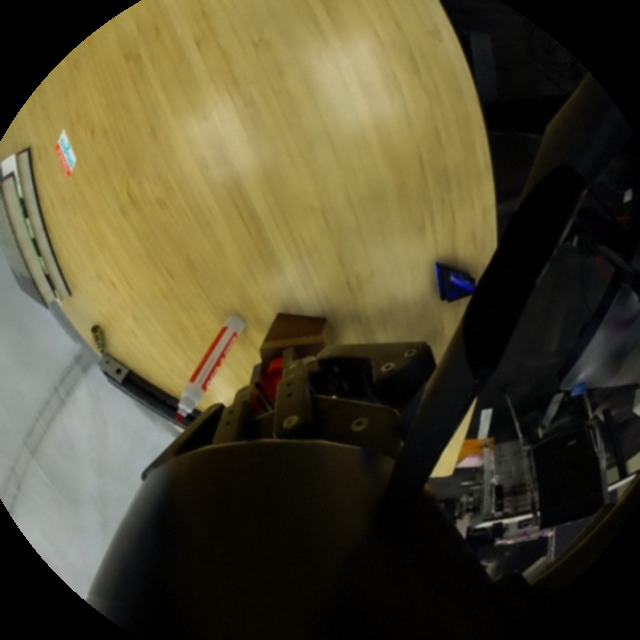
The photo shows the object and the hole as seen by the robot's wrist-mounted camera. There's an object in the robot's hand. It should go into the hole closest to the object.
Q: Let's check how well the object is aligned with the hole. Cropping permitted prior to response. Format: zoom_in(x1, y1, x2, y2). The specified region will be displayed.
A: zoom_in(230, 340, 330, 440)
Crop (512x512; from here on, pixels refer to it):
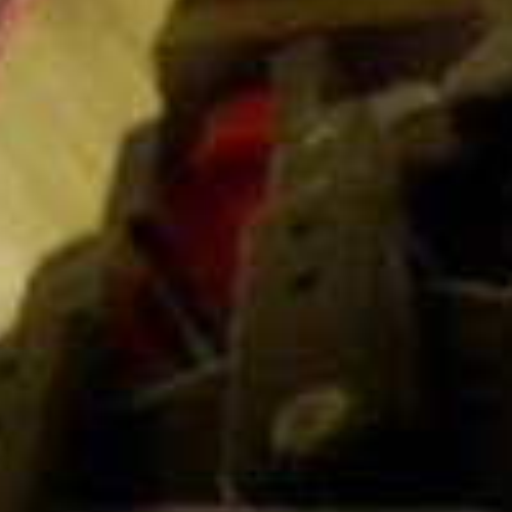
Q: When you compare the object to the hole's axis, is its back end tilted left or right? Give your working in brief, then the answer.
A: Leading end at (260, 140)
20 mm back along its center line: (260, 199)
If it were straight, that would be at (251, 197)
The difference has a component of 9.4 px right
At about 8.08 px/mm, that's 9.4 / 8.08 = 1.2 mm
Its back end leans asin(1.2 / 20) = 3° that way, so its leading end points left
Answer: right
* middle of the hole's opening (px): (263, 136)
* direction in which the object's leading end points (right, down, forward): [-0.15, -0.19, 0.97]
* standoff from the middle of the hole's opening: 1.2 mm
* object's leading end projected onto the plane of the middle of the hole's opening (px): (260, 137)
